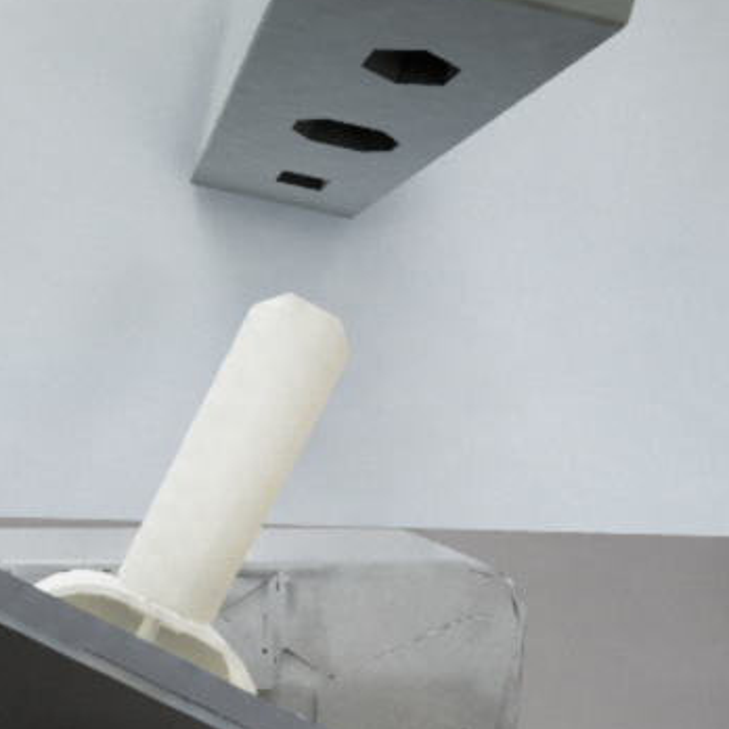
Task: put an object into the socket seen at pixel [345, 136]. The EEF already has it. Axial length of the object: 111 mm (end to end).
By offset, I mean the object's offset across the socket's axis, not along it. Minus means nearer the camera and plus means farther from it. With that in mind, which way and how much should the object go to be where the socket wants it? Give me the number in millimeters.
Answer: +16.7 mm
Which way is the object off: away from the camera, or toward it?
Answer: toward
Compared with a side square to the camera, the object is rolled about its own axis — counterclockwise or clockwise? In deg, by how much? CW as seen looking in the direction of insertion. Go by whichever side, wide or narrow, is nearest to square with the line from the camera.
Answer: clockwise, 8 deg
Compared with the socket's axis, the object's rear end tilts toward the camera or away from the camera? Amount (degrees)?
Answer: toward, 6 deg
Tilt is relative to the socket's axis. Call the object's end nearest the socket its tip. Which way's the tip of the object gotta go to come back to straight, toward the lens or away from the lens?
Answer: Toward
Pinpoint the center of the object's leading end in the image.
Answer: (311, 308)
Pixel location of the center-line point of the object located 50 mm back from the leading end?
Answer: (169, 586)
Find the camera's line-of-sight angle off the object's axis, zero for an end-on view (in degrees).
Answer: 77 deg
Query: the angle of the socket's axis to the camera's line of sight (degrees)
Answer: 74 deg
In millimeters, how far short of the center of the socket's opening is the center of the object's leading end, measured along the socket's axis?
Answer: 30.7 mm
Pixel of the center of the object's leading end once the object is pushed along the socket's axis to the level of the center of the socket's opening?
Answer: (358, 105)
